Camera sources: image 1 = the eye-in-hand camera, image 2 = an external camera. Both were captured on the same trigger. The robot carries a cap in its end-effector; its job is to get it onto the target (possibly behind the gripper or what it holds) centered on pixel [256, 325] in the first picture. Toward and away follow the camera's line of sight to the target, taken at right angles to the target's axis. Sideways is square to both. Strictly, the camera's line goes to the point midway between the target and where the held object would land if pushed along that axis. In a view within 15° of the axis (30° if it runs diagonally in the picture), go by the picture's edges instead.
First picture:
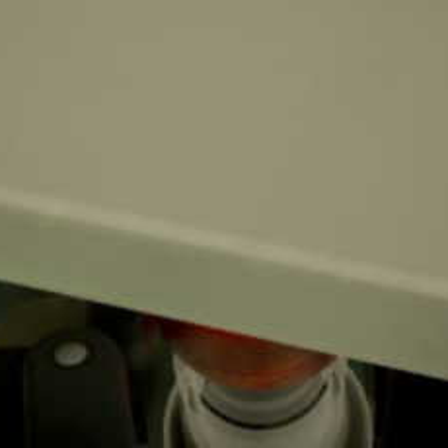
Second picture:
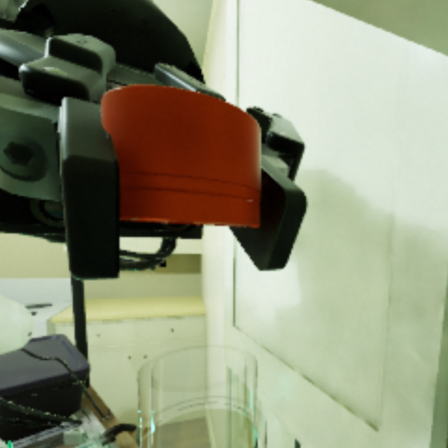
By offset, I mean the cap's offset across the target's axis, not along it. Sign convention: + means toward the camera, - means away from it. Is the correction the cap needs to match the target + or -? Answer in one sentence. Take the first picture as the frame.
The correction is -.

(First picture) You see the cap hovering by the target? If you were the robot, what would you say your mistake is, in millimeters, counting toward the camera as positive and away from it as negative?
+4.1 mm

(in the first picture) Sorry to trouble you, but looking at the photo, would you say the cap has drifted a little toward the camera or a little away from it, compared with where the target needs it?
toward

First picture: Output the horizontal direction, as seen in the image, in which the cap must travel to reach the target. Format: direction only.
left

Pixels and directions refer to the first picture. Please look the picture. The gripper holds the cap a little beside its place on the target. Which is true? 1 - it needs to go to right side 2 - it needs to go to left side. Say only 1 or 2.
2

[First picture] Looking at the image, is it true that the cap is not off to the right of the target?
No
